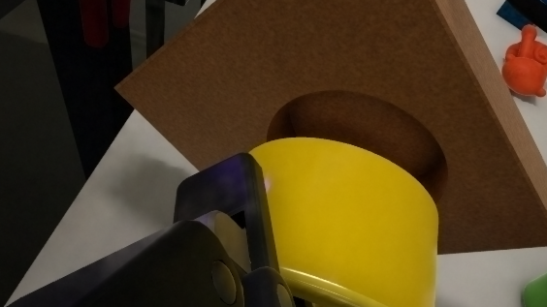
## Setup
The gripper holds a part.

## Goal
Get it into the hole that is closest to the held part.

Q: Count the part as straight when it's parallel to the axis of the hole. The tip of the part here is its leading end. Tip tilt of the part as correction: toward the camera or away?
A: As correction, the tip should be tilted 7° away from the camera.
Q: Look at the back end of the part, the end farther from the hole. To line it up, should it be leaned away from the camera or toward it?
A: Toward it
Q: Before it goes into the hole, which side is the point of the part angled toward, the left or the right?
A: It's angled toward the left.
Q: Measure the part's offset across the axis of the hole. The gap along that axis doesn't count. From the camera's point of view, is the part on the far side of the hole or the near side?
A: The near side
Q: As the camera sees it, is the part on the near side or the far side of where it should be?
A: the near side
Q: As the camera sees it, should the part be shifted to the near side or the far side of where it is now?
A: the far side
